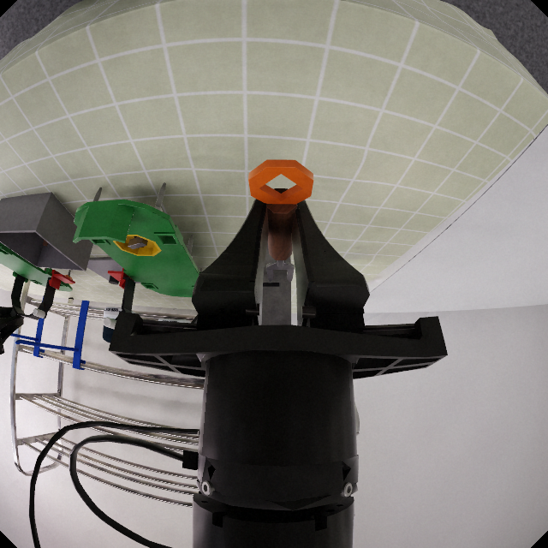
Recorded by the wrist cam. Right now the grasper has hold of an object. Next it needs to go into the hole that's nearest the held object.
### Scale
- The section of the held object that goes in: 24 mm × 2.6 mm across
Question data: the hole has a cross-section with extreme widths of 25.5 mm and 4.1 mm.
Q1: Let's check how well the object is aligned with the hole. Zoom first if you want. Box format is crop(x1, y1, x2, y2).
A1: crop(220, 210, 320, 310)
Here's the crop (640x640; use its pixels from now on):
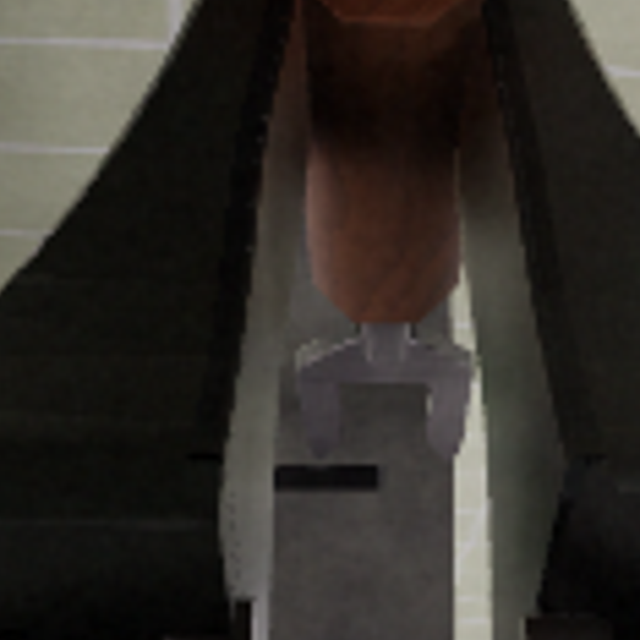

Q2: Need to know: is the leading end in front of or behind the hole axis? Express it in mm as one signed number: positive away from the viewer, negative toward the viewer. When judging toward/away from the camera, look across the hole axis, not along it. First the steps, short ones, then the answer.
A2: Leading end at [384, 454], hole at [297, 477]
Gap along the axis ≈ 1.2 mm
Pushed straight in, it lands at [384, 456]
Its miss has a component of 9.3 px away from the viewer
Scale that way ≈ 6.02 px/mm
Offset = 9.3 / 6.02 = 1.5 mm
So: +1.5

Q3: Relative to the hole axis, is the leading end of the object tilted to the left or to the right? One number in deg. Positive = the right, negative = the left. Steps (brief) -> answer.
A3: Leading end at [384, 454]
50 mm back along its center line: [385, 333]
If it were straight, that would be at [377, 328]
The difference has a component of 7.6 px to the right
At about 7.77 px/mm, that's 7.6 / 7.77 = 1.0 mm
Its back end leans asin(1.0 / 50) = 1° that way, so its leading end points to the left
So: -1

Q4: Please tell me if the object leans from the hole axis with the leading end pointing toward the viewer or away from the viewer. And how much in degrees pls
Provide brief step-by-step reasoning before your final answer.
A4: Leading end at [384, 454]
50 mm back along its center line: [385, 333]
If it were straight, that would be at [377, 328]
The difference has a component of 6.1 px toward the viewer
At about 7.16 px/mm, that's 6.1 / 7.16 = 0.9 mm
Its back end leans asin(0.9 / 50) = 1° that way, so its leading end points away from the viewer
So: 1° away

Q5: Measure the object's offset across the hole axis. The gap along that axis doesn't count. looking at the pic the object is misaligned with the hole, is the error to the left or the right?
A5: to the right

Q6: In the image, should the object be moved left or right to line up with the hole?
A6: Left

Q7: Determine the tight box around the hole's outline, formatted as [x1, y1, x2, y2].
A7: [216, 465, 378, 490]

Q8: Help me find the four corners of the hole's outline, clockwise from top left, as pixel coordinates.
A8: [217, 465], [378, 465], [378, 490], [216, 490]

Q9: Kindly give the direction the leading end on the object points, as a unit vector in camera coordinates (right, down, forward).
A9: [0.02, 0.33, 0.94]
